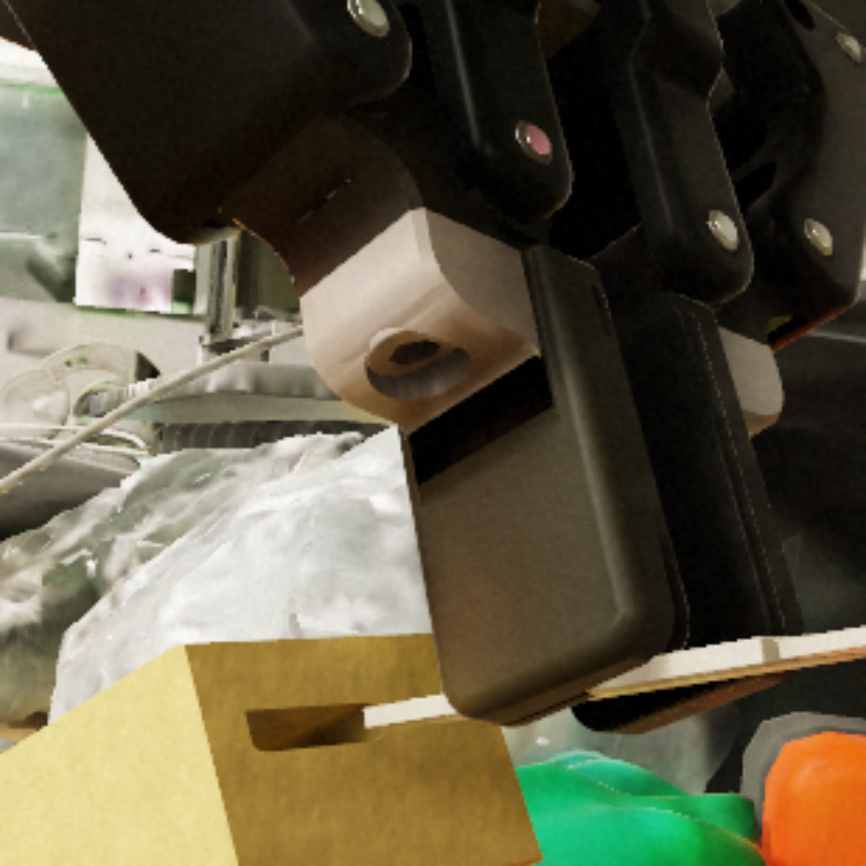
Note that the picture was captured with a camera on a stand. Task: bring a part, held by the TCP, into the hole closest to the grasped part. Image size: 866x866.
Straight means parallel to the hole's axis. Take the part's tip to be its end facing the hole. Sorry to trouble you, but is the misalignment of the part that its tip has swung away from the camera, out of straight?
Yes

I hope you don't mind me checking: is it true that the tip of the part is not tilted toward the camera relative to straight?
Yes

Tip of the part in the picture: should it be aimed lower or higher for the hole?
lower

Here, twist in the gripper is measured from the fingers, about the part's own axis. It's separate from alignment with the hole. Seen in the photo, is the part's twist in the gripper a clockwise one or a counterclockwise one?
It's a counterclockwise twist.

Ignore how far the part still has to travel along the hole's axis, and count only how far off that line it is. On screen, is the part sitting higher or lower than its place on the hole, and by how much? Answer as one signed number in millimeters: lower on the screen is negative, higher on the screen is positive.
-3.3 mm

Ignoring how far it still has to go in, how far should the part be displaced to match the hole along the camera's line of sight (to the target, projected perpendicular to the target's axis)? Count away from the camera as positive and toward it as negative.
-7.8 mm

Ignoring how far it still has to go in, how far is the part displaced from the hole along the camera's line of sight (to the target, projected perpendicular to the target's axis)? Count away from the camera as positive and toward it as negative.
+7.8 mm
